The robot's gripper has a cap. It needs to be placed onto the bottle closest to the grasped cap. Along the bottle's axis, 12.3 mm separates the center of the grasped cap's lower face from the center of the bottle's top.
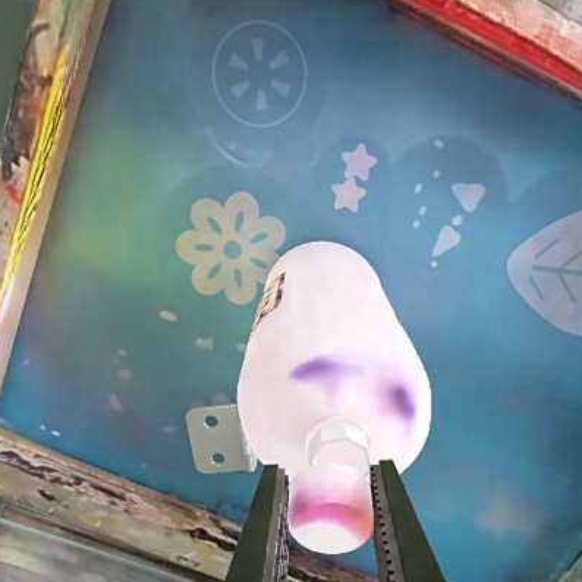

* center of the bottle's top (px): x=340, y=465
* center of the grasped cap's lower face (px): x=329, y=492
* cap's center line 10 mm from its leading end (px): x=330, y=515
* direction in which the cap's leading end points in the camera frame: [0.00, -0.59, 0.80]
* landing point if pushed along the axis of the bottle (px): x=328, y=473
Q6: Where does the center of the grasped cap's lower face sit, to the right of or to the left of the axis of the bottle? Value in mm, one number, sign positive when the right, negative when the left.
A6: -4
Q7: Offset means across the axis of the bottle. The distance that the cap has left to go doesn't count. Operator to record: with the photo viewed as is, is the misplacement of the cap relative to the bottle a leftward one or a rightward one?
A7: Leftward
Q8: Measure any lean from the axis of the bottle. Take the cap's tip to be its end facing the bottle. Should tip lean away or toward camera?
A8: away
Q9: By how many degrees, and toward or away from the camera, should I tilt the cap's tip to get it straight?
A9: 14 degrees, away from the camera.
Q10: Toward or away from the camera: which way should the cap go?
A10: Toward the camera
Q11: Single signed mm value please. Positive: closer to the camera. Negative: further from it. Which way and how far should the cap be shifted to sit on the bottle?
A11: 3
